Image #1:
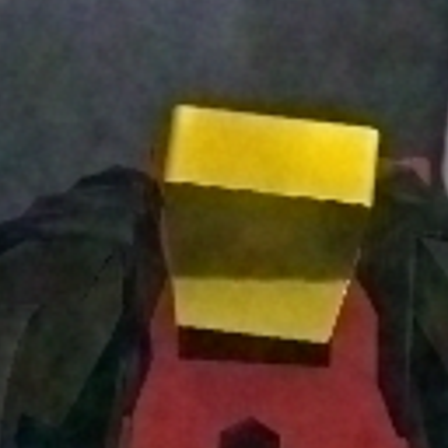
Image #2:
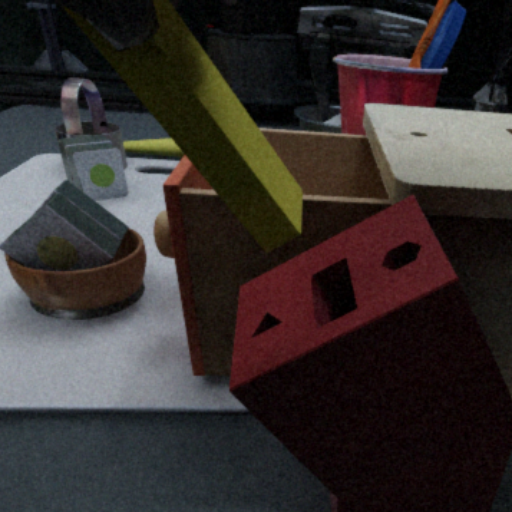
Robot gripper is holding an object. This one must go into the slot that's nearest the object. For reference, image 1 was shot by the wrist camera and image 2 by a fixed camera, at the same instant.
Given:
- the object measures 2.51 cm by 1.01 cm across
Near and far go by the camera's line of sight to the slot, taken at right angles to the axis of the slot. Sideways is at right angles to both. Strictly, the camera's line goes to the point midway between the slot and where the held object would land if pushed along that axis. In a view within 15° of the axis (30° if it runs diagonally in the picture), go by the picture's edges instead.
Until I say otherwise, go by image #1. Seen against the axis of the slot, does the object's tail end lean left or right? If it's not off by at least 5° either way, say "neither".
neither
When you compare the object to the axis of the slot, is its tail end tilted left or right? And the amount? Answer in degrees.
1° right
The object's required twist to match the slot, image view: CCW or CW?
CCW
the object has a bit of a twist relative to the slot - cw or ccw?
cw
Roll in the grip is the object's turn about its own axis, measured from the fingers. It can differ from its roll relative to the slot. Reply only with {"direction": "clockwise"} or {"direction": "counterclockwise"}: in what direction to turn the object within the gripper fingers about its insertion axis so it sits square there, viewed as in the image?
{"direction": "counterclockwise"}
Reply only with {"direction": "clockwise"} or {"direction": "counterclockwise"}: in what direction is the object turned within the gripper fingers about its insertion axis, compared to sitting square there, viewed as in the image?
{"direction": "clockwise"}
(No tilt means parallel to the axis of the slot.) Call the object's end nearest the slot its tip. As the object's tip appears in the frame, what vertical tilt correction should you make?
Tip tilted up
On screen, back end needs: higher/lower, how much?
Lower, 4°
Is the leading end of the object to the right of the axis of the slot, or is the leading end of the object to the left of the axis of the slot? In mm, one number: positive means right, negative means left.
-0.2
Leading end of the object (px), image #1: [255, 305]
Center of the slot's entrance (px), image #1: [255, 328]
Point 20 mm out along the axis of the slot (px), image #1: [256, 308]
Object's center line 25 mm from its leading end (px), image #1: [259, 265]
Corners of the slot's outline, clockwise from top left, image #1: [181, 289], [332, 297], [330, 367], [176, 358]
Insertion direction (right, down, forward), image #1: [0.00, 0.28, 0.96]
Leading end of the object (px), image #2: [287, 221]
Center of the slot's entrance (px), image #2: [332, 290]
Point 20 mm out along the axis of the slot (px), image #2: [294, 235]
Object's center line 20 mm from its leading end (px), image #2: [235, 154]
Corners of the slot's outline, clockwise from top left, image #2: [310, 275], [346, 257], [357, 308], [315, 329]
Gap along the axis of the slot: 24.3 mm
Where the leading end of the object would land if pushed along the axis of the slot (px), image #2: [333, 290]
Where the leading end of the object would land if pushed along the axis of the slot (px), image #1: [253, 329]
